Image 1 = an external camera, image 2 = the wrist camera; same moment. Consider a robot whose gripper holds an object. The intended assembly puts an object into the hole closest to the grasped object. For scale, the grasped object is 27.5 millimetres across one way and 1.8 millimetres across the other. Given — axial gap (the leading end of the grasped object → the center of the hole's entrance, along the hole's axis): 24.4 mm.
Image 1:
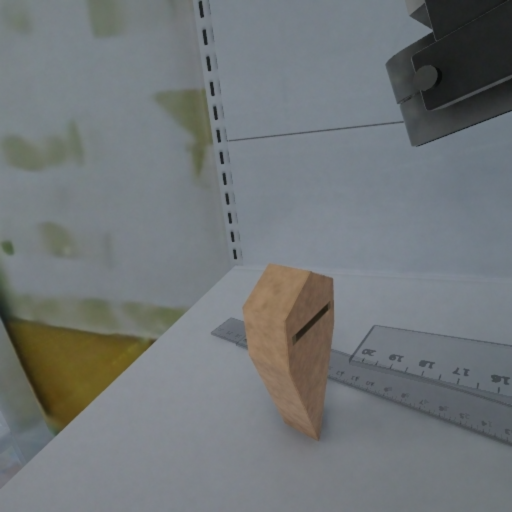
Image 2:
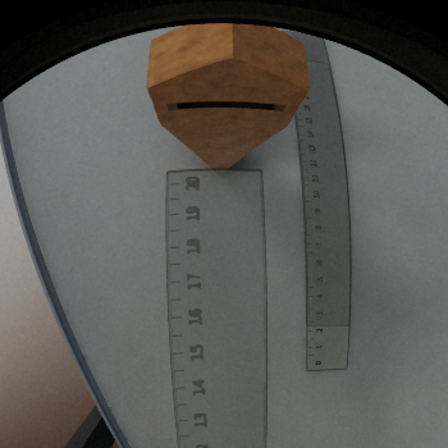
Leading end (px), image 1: (362,343)
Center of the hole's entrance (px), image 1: (313,321)
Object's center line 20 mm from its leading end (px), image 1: (415,353)
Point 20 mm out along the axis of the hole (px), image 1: (355,333)
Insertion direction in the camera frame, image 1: [-0.78, -0.14, 0.61]
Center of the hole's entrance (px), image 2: (226,104)
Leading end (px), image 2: (214,169)
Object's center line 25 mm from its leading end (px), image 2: (216,245)
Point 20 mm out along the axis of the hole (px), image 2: (227,156)
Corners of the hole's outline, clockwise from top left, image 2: (176,103), (276,104), (274,110), (177,109)
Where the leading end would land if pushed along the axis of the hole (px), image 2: (213,105)
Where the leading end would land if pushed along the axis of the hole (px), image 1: (308,326)
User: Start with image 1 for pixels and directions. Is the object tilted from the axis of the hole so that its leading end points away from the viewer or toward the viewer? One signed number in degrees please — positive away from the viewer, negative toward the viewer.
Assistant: +4.6
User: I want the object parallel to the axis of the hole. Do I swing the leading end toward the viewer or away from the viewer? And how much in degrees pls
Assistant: 4.6 degrees toward
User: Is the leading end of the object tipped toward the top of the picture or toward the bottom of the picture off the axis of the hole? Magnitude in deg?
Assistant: 6.3 degrees down
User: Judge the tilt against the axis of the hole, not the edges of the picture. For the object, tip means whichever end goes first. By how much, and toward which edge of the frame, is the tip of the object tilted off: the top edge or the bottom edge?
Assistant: 6.3° toward the bottom edge
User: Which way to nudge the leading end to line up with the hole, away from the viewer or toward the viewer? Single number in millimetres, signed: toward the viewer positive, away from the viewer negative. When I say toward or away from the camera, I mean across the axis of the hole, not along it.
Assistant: -2.8
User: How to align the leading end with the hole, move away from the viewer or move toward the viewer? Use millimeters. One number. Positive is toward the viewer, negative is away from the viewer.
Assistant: -2.8
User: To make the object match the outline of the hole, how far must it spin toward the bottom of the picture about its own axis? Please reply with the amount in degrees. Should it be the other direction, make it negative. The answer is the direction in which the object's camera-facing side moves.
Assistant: +0.1
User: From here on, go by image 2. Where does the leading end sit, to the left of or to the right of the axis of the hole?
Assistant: Left
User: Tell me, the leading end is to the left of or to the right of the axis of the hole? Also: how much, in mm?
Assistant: 3.9 mm left
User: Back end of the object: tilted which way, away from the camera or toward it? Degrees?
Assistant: Toward the camera, 7.8°
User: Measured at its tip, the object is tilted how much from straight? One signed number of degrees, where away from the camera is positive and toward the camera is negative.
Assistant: +7.8°
